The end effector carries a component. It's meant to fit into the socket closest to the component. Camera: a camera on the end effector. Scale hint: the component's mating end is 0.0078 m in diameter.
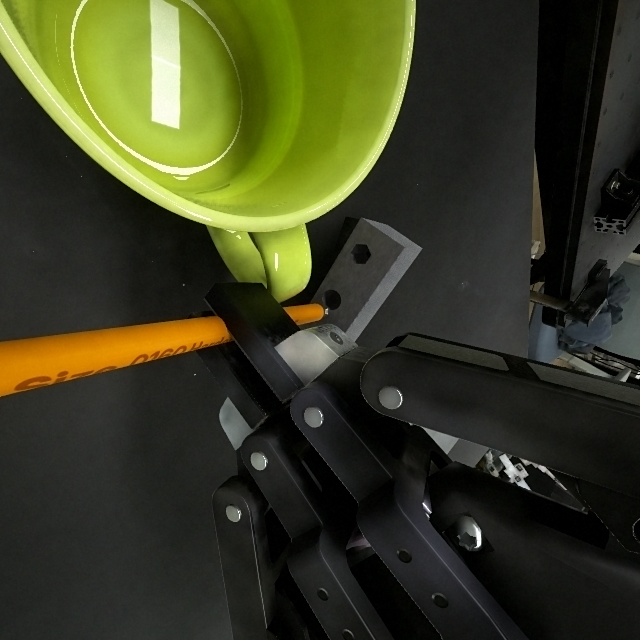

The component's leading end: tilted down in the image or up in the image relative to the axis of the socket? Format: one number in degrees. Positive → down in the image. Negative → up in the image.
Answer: 4
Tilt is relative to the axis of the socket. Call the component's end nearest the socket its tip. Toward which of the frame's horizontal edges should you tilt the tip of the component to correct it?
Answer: Toward the top edge
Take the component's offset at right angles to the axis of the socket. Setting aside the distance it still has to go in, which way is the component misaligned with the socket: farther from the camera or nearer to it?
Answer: Farther
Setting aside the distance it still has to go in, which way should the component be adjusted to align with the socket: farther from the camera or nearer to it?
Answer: Nearer
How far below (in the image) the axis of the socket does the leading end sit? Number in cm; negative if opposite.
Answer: 0.4
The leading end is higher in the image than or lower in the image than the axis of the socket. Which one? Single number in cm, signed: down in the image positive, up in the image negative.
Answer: 0.4
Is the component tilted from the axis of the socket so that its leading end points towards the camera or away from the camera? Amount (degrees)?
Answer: 3° away
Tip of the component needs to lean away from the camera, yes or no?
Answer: No
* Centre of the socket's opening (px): (331, 299)
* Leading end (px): (325, 310)
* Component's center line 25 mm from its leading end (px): (301, 314)
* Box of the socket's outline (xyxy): [322, 289, 341, 310]
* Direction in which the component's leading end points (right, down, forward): [0.43, -0.11, 0.90]
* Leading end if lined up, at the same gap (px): (329, 300)
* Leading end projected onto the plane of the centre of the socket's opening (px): (328, 309)
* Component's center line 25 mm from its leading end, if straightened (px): (299, 320)
